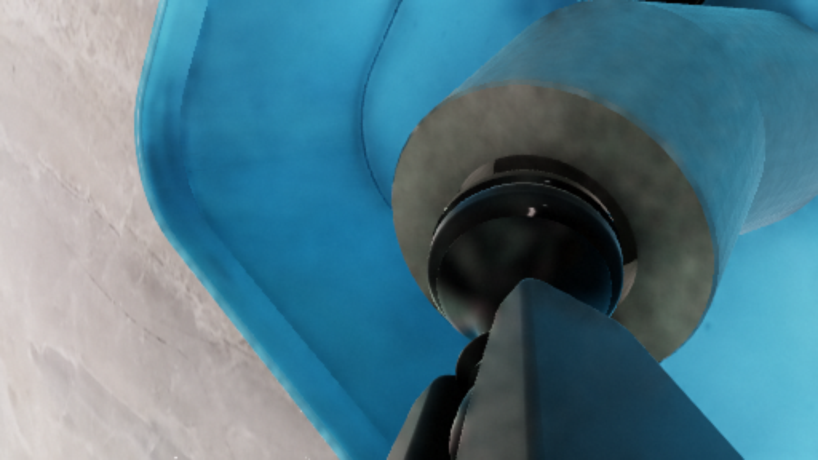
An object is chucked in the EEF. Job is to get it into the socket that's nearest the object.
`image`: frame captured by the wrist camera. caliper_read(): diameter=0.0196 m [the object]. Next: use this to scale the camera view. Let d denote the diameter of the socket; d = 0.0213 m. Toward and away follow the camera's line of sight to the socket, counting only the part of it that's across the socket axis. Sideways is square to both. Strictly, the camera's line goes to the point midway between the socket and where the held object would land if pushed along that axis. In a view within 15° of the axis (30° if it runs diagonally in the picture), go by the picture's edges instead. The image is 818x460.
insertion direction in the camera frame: [0.46, -0.49, 0.74]
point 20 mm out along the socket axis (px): [462, 351]
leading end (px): [525, 247]
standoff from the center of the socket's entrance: 3.5 mm
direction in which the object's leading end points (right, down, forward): [0.14, -0.54, 0.83]
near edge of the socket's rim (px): [589, 176]
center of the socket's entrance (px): [540, 243]
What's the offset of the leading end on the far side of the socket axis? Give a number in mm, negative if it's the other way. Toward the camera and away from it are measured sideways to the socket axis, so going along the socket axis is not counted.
-1.2
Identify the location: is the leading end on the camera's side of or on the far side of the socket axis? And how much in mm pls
camera's side, 1.2 mm
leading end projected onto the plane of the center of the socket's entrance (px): [537, 231]
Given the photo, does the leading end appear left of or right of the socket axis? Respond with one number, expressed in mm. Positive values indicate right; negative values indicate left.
-1.0
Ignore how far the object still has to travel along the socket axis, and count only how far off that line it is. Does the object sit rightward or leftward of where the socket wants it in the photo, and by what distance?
Leftward, 1.0 mm
